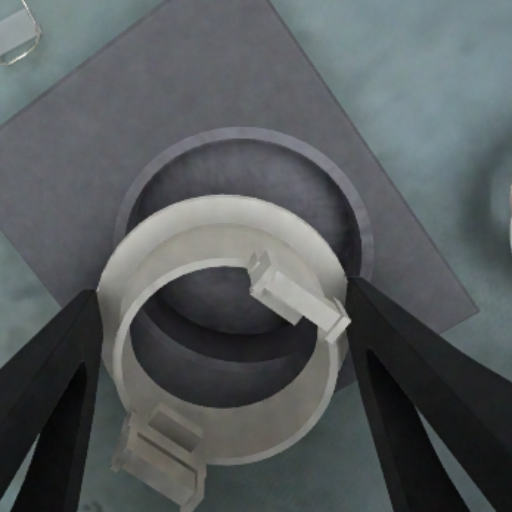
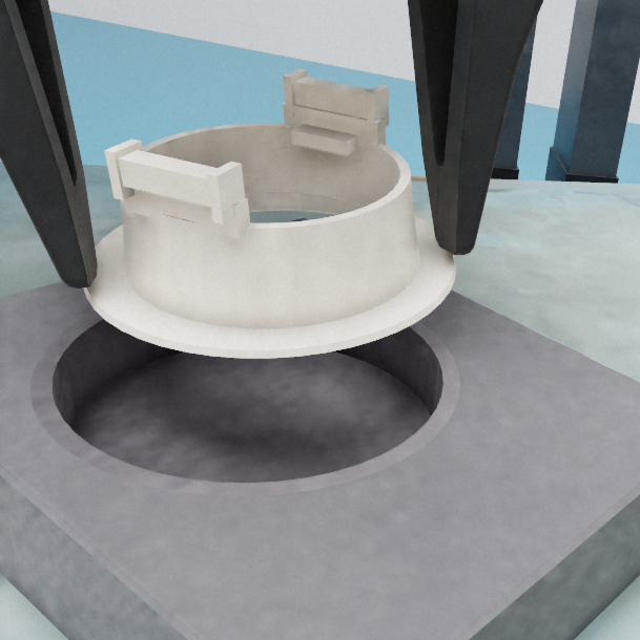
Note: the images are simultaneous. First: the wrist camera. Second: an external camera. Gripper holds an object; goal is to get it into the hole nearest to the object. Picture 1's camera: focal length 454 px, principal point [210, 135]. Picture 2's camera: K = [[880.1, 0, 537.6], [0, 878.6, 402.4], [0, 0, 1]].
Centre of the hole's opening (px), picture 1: [240, 255]
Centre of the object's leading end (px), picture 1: [223, 317]
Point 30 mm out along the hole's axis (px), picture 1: [239, 317]
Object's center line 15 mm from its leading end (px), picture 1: [225, 356]
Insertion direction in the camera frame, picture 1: [0.07, -0.16, 0.98]
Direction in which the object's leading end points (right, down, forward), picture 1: [0.00, -0.14, 0.99]
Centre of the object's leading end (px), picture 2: [278, 267]
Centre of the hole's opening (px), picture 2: [259, 367]
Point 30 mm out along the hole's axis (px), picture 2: [255, 204]
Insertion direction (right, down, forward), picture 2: [-0.15, 0.83, 0.54]
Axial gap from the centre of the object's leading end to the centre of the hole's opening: 14.6 mm
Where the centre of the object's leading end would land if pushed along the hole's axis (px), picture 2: [279, 339]
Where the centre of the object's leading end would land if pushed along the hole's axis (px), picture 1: [225, 288]
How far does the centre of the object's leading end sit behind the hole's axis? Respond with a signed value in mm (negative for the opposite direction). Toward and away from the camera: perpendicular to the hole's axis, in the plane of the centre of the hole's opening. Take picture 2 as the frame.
9.8
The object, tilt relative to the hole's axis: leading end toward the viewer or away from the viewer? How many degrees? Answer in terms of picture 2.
2 deg away
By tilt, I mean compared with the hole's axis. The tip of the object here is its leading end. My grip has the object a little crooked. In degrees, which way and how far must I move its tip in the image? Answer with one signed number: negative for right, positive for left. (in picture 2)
4°
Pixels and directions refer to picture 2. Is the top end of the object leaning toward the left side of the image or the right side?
Left side
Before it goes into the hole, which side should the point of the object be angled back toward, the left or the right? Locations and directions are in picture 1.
It should be angled back toward the right.
